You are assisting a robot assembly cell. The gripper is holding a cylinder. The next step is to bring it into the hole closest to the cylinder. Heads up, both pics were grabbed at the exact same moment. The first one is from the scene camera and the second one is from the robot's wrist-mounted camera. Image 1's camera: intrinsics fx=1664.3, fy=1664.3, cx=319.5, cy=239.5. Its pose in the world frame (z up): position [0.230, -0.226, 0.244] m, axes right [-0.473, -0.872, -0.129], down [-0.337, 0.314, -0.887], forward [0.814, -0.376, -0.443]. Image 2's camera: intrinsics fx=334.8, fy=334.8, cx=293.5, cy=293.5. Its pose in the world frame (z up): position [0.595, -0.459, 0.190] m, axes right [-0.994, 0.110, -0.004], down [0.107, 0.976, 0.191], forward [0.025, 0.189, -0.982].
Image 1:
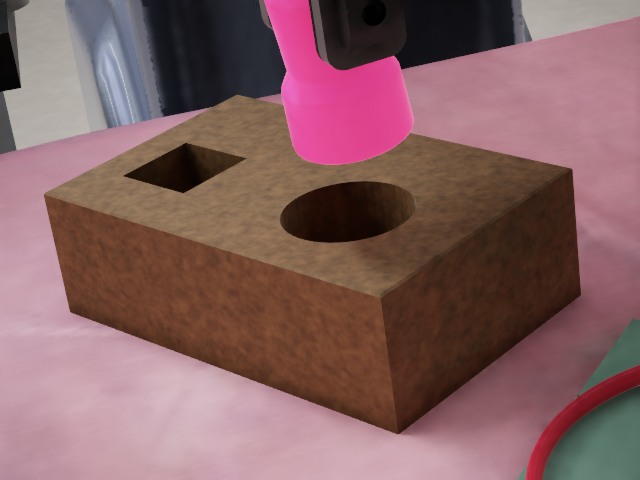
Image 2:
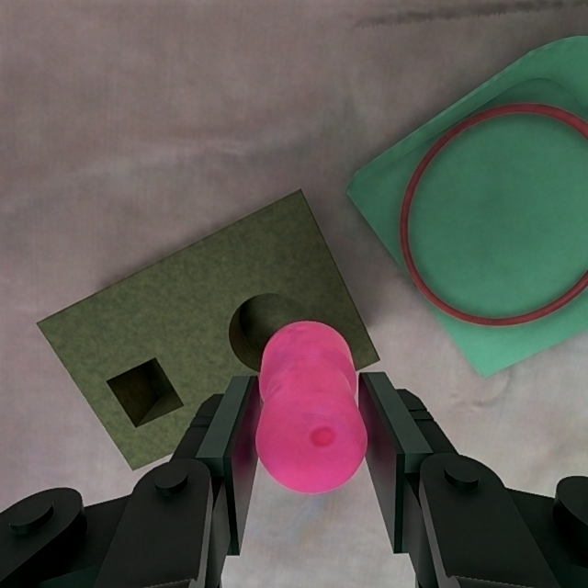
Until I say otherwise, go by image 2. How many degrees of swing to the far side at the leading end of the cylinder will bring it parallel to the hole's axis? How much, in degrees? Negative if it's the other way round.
6

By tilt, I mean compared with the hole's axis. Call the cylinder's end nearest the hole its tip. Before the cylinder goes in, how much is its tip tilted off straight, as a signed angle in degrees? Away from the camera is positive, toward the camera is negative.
-6°

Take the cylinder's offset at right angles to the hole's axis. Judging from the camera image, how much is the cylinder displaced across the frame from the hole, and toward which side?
16 mm toward the right

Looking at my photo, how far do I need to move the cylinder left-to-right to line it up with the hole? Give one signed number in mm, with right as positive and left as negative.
-16 mm
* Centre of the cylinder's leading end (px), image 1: (354, 138)
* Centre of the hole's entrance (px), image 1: (347, 210)
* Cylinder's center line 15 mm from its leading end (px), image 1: (342, 87)
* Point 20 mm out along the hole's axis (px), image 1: (339, 146)
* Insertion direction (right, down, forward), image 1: [0.13, 0.89, 0.44]
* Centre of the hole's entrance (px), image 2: (270, 334)
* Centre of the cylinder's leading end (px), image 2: (306, 359)
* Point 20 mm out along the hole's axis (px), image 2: (267, 350)
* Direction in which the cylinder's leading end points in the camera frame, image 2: [0.01, -0.29, 0.96]
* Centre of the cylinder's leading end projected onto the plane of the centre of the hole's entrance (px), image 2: (304, 336)
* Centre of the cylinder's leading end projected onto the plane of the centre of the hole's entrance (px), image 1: (366, 231)

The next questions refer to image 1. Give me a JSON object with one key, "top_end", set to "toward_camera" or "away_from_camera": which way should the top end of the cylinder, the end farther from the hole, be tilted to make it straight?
{"top_end": "away_from_camera"}

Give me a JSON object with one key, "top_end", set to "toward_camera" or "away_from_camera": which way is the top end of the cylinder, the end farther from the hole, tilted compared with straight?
{"top_end": "toward_camera"}
